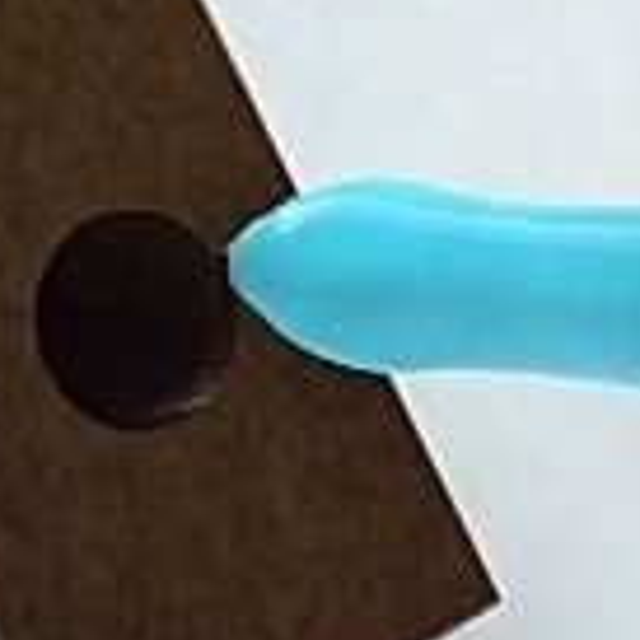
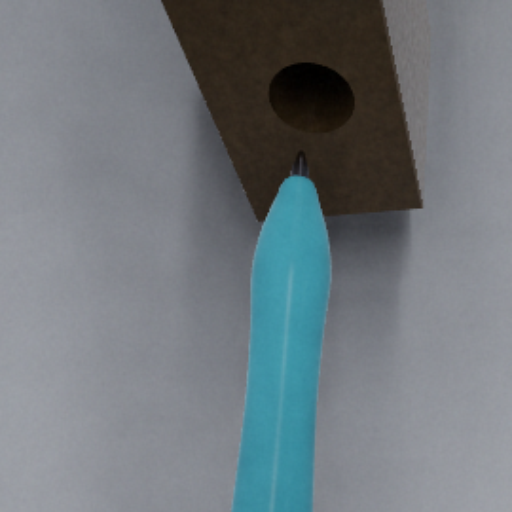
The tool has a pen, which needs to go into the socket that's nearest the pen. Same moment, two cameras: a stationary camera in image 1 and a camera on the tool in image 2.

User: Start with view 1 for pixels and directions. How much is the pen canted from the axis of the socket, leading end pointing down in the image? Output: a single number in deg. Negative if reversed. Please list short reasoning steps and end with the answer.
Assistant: Leading end at [215, 258]
30 mm back along its center line: [515, 286]
If it were straight, that would be at [491, 194]
The difference has a component of 95.4 px down in the image
At about 20.84 px/mm, that's 95.4 / 20.84 = 4.6 mm
Its tail end leans asin(4.6 / 30) = 9° that way, so its leading end points up in the image
=> -9
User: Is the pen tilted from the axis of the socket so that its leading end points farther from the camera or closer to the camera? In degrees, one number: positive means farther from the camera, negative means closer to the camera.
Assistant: -1
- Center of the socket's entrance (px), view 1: [136, 320]
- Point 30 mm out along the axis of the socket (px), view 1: [405, 259]
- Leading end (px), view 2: [301, 150]
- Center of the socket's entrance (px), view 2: [311, 99]
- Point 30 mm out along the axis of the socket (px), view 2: [291, 288]
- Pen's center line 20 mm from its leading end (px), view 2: [289, 297]
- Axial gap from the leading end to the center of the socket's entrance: 10.8 mm
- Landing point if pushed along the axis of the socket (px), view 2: [308, 85]
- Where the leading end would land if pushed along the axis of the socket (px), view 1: [119, 281]
